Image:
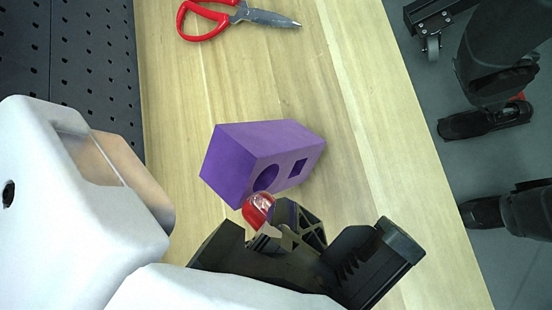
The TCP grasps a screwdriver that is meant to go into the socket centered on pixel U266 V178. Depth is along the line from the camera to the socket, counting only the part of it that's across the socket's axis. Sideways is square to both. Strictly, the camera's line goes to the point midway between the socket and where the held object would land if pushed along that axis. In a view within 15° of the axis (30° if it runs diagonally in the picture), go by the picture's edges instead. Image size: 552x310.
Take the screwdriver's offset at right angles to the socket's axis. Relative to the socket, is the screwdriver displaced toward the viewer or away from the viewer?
Toward the viewer

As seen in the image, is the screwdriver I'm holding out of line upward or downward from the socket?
downward

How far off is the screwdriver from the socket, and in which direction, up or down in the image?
16.6 mm down

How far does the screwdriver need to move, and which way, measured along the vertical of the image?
16.6 mm toward the top

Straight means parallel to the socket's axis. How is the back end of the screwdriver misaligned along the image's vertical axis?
Tilted down
